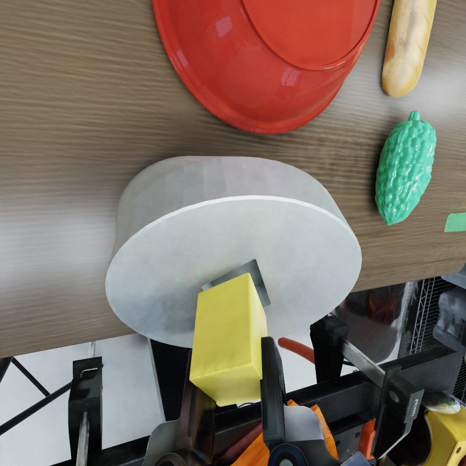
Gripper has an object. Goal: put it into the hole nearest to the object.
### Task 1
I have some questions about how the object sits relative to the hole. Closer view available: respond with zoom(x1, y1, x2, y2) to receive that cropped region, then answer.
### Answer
zoom(130, 260, 320, 450)
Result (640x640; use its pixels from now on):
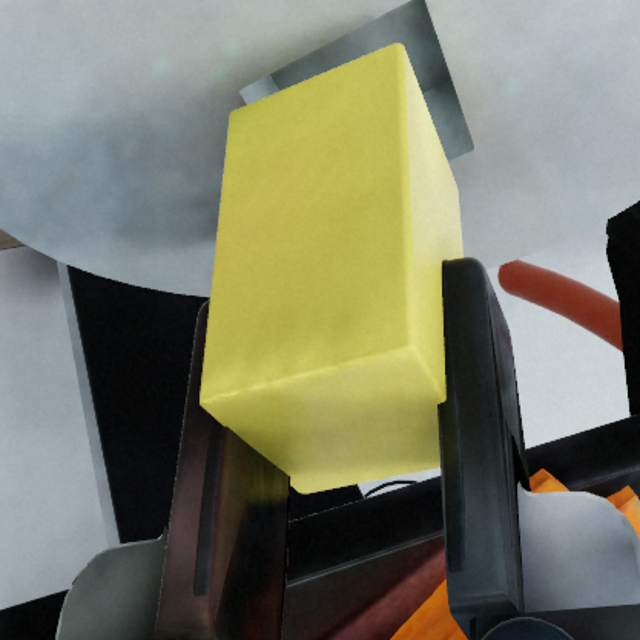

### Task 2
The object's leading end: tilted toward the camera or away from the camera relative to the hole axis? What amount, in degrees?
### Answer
0 degrees

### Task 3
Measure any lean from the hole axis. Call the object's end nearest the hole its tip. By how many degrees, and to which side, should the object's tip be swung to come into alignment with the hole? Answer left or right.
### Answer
6 degrees, left

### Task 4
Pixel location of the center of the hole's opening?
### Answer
x=364, y=121

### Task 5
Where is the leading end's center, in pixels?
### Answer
x=349, y=151

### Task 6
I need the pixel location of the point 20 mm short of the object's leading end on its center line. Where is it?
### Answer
x=350, y=286

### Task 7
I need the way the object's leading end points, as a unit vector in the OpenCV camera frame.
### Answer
[-0.01, -0.71, 0.71]

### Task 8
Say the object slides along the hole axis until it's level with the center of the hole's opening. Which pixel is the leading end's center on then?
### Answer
x=345, y=124

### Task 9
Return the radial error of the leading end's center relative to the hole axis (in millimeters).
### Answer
3

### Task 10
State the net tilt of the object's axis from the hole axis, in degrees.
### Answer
6
